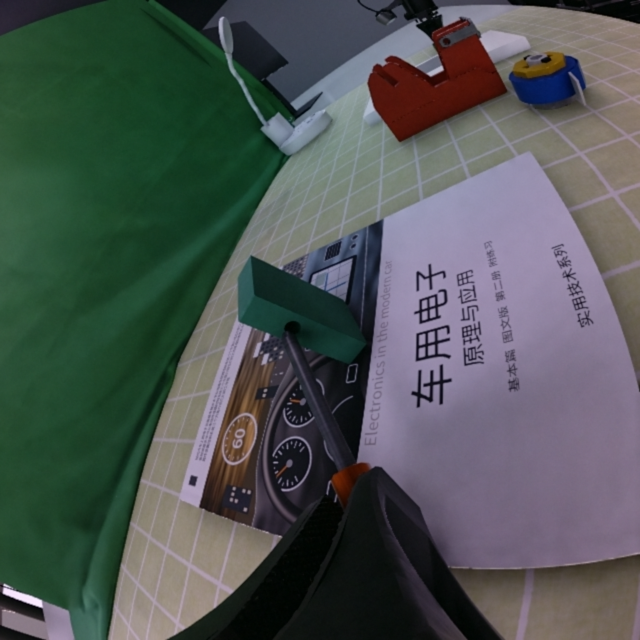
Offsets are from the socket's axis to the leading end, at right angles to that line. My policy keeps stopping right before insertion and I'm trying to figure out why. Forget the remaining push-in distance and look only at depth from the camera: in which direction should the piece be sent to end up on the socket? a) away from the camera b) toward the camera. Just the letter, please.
b
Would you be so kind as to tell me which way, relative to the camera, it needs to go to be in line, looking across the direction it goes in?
Toward the camera
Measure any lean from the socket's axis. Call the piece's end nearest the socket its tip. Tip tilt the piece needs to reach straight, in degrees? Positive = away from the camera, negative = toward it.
+11.6°
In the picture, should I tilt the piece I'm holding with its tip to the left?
No
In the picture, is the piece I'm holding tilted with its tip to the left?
Yes
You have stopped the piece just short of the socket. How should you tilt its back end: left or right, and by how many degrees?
Left, 7.7°
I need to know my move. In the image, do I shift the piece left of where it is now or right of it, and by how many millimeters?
Right of it, 2.8 mm
